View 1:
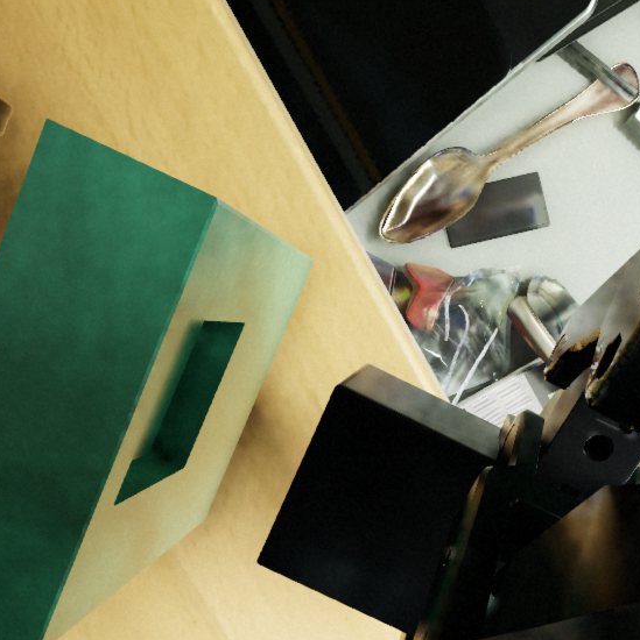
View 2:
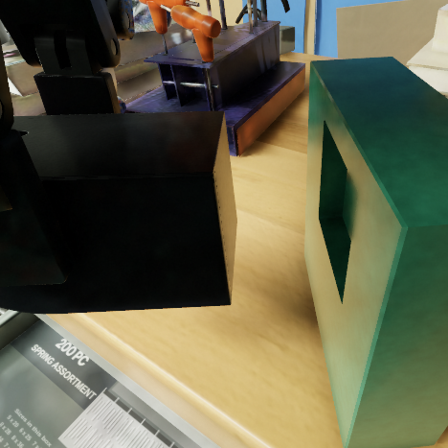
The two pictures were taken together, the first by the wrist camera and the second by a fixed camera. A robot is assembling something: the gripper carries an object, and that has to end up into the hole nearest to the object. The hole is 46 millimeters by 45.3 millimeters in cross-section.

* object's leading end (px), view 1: (314, 451)
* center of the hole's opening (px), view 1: (186, 404)
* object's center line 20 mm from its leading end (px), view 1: (389, 486)
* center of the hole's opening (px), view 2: (332, 209)
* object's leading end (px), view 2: (229, 203)
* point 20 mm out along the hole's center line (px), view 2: (274, 213)
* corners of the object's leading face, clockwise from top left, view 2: (225, 109), (238, 219), (232, 306), (212, 172)
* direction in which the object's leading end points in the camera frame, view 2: [1.00, -0.06, 0.03]
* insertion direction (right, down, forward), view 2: [1.00, -0.07, 0.05]
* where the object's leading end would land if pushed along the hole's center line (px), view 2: (337, 195)
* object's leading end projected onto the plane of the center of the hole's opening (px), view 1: (180, 393)
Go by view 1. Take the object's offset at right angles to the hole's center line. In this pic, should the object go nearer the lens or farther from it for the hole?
Farther
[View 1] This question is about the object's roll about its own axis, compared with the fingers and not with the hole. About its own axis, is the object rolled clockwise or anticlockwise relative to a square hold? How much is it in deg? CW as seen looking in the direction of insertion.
1° clockwise
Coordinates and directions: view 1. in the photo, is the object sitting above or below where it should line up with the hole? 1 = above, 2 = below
1
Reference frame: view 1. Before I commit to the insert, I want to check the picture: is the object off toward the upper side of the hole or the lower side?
It's off toward the upper side in the picture.
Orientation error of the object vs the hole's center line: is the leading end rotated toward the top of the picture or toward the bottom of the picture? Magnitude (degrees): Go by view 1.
1° up
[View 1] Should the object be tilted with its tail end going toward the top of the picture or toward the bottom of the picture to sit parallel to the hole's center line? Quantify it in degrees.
1° up
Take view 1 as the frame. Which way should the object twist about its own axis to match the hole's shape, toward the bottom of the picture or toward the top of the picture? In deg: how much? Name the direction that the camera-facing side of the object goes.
4° up
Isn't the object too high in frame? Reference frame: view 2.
Yes
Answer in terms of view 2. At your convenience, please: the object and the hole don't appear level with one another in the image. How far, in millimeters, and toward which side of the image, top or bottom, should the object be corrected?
Toward the bottom, 4 mm
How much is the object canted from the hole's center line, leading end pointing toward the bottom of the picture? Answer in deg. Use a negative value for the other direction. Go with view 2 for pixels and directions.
1
